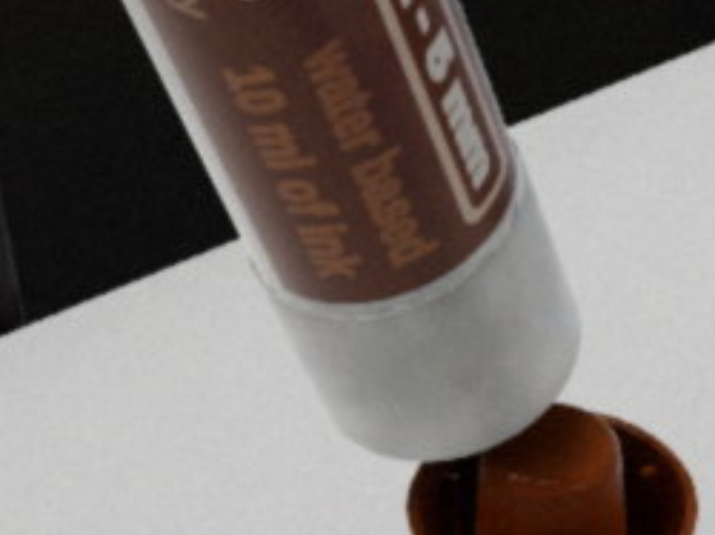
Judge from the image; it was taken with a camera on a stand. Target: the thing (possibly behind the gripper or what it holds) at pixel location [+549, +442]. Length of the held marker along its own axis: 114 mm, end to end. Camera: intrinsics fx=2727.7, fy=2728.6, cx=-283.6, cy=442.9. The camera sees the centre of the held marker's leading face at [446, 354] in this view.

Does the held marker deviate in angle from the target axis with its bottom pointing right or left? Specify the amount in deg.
13° right
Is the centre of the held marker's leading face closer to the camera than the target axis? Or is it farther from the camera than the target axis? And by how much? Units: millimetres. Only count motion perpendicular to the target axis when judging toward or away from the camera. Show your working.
Bottom at [446, 354], target at [549, 442]
Gap along the axis ≈ 2.4 mm
Pushed straight on, it lands at [447, 380]
Its miss has a component of 64.6 px farther from the camera
Scale that way ≈ 10.38 px/mm
Offset = 64.6 / 10.38 = 6.2 mm
Final answer: 6.2 mm farther
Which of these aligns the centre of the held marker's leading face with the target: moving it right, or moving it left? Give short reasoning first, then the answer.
Bottom at [446, 354], target at [549, 442]
Gap along the axis ≈ 2.4 mm
Pushed straight on, it lands at [447, 380]
Its miss has a component of 100.8 px left
Scale that way ≈ 15.6 px/mm
Offset = 100.8 / 15.6 = 6.5 mm
Final answer: right
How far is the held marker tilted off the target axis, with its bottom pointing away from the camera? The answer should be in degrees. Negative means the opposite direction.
+10
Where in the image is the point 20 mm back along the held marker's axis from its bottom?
[364, 164]
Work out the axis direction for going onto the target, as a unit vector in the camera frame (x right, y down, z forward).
[0.21, 0.71, 0.67]
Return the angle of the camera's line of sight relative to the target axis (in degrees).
46
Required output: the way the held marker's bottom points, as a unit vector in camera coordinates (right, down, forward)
[0.44, 0.57, 0.70]
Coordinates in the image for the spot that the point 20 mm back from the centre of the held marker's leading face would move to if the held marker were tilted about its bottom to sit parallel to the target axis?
[437, 117]
